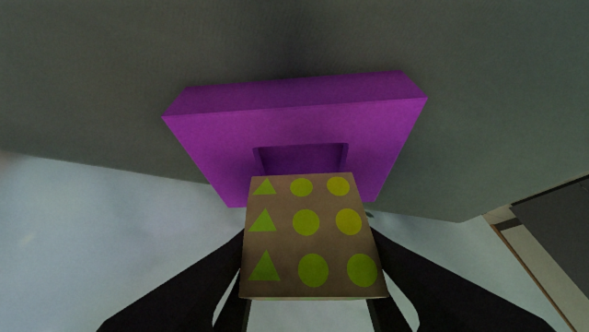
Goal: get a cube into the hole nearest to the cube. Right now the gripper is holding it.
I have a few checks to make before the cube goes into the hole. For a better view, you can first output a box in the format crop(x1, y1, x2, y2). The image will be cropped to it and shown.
crop(180, 50, 450, 320)
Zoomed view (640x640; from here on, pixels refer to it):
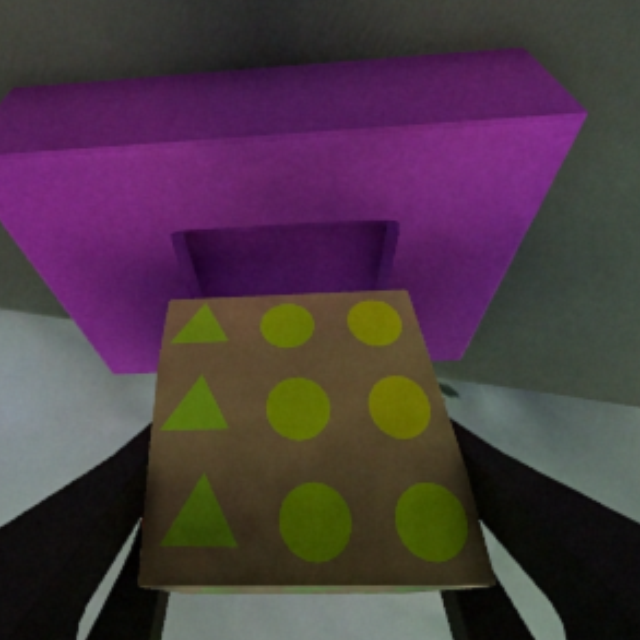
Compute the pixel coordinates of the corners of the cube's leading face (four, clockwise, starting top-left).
(168, 299), (409, 288), (378, 386), (211, 392)
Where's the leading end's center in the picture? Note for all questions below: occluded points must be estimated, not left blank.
(291, 350)
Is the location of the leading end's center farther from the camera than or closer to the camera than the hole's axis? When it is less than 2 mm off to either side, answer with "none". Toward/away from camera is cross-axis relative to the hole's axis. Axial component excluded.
none
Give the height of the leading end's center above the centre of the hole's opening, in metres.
0.0197 m
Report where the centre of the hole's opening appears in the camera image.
(288, 297)
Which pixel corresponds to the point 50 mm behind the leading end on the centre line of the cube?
(299, 557)
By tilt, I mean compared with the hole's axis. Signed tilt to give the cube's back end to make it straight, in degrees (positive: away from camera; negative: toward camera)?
-3.2°
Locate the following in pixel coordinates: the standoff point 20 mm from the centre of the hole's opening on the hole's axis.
(290, 351)
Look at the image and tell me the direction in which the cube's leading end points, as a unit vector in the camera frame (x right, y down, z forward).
[0.00, -0.79, 0.61]
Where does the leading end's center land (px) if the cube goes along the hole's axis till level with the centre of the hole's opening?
(289, 296)
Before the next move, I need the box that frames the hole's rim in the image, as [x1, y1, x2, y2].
[166, 217, 402, 352]
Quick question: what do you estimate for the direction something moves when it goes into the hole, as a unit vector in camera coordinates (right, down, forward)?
[-0.01, -0.75, 0.66]
